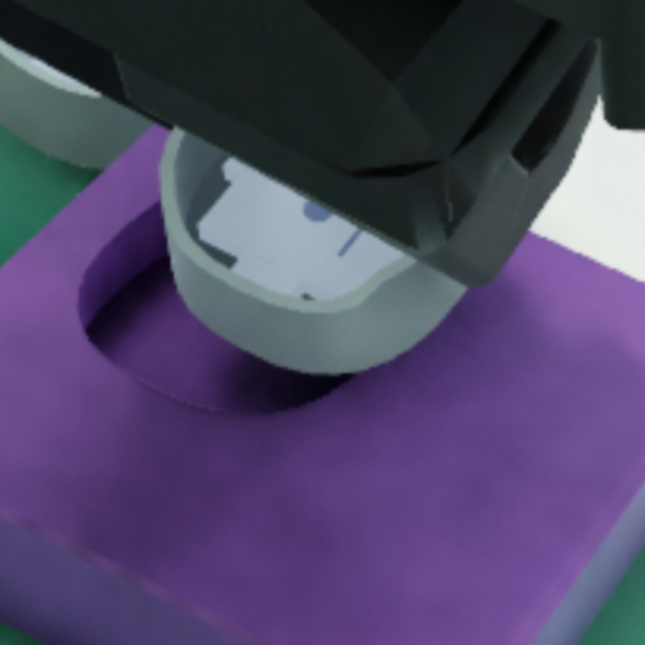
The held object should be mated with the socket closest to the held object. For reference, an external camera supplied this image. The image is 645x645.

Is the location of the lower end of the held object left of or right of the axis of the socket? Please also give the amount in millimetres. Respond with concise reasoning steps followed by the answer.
Leading end at (338, 235), socket at (249, 288)
Gap along the axis ≈ 6.0 mm
Pushed straight in, it lands at (332, 286)
Its miss has a component of 82.5 px right
Scale that way ≈ 11.49 px/mm
Offset = 82.5 / 11.49 = 7.2 mm
Answer: Right, 7.2 mm
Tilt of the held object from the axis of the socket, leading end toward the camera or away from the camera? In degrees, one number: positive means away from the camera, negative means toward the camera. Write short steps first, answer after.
If it were straight, the held object would be seen about 48° from end-on
It's seen about 37° from end-on
Its tail end leans 48 - 37 = 11° toward the camera, so its leading end points away from the camera
Answer: 11
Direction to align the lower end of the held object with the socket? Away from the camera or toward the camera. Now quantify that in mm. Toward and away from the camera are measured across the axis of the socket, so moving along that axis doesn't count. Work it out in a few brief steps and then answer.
Leading end at (338, 235), socket at (249, 288)
Gap along the axis ≈ 6.0 mm
Pushed straight in, it lands at (332, 286)
Its miss has a component of 11.6 px away from the camera
Scale that way ≈ 7.8 px/mm
Offset = 11.6 / 7.8 = 1.5 mm
Answer: Toward, 1.5 mm
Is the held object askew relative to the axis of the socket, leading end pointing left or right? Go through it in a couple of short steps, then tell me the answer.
Leading end at (338, 235)
10 mm back along its center line: (333, 163)
If it were straight, that would be at (348, 145)
The difference has a component of 14.2 px left
At about 12.09 px/mm, that's 14.2 / 12.09 = 1.2 mm
Its tail end leans asin(1.2 / 10) = 7° that way, so its leading end points right
Answer: Right
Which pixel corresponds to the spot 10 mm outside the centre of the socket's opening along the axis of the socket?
(256, 202)
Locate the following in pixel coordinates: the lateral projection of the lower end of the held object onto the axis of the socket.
(253, 237)
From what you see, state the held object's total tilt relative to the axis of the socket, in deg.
14°
